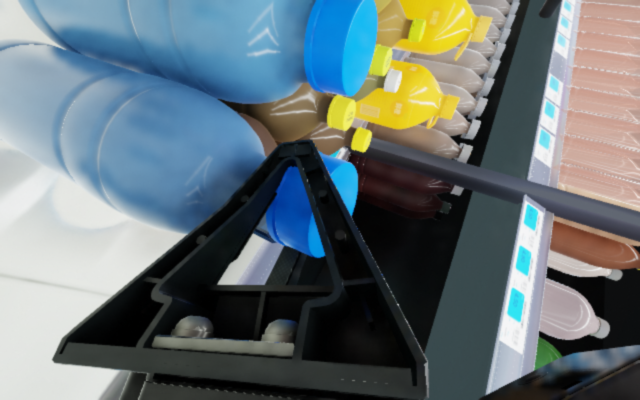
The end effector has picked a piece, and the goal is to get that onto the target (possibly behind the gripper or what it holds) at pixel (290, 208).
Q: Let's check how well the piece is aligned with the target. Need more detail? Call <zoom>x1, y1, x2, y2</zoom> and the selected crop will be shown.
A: <zoom>210, 80, 390, 260</zoom>
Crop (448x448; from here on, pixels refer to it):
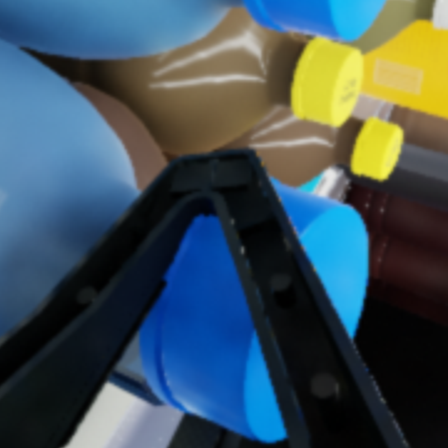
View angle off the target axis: 66 degrees
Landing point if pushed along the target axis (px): (197, 281)
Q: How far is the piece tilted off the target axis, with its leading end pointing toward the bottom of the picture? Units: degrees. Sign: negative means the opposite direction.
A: 2
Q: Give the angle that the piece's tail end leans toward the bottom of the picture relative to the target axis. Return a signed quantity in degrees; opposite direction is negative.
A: -2
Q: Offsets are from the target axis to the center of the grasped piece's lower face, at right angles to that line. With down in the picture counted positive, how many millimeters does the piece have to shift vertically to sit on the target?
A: 6.1 mm
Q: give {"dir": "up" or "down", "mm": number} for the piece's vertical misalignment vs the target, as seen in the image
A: {"dir": "up", "mm": 6.1}
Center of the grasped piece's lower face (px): (224, 292)
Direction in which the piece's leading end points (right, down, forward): [-0.84, -0.30, 0.44]
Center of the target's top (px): (200, 319)
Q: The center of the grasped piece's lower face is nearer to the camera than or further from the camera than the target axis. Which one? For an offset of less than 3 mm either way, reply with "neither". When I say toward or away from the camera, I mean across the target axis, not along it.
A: Nearer
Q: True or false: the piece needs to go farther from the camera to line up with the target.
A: True
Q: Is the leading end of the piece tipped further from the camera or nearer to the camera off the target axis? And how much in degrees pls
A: 7 degrees further
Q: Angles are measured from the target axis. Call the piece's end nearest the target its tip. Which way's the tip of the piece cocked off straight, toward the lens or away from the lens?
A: Away
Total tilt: 7 degrees
